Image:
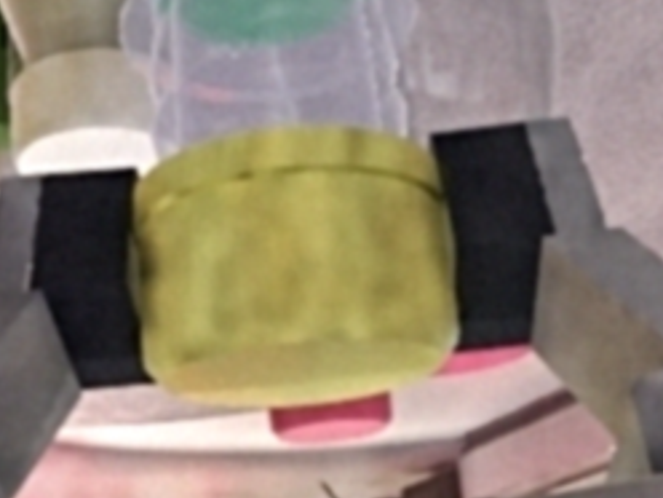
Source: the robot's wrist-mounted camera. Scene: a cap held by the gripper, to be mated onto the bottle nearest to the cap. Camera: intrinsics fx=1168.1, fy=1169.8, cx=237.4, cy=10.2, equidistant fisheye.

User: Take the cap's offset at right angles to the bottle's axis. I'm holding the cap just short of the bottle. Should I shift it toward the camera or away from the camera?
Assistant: I should shift it away from the camera.
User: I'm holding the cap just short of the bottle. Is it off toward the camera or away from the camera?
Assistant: It's off toward the camera.
